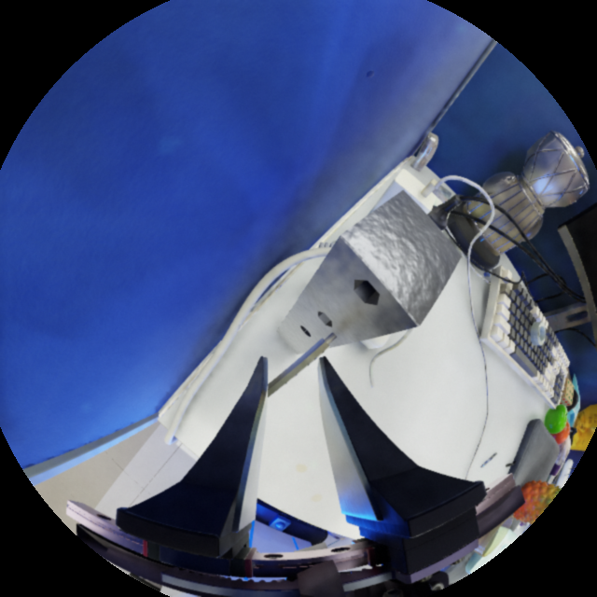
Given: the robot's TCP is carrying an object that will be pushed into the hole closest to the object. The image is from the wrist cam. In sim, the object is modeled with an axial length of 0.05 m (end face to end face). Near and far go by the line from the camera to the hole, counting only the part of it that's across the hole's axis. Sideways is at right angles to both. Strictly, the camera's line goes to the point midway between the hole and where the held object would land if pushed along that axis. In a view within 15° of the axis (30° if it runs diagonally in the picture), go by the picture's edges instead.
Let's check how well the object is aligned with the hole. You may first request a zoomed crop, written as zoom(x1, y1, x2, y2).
zoom(270, 270, 370, 370)
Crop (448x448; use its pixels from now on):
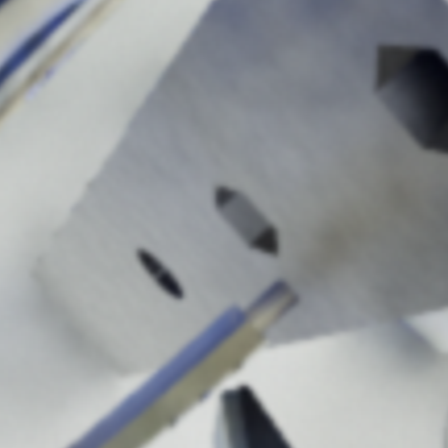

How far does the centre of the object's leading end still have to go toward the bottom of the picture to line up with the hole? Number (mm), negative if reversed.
-8

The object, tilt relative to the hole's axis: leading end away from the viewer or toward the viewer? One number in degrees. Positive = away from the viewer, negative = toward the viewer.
-18

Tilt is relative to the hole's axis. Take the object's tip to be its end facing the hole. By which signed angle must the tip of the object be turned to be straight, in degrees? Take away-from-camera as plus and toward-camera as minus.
+18°
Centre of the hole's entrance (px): (245, 220)
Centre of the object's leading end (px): (290, 288)
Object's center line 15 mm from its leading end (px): (175, 390)
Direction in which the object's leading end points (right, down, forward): [0.74, -0.67, 0.01]
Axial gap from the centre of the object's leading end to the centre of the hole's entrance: 1 mm
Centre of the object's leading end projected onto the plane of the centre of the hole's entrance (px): (297, 281)
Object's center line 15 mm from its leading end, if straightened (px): (181, 394)
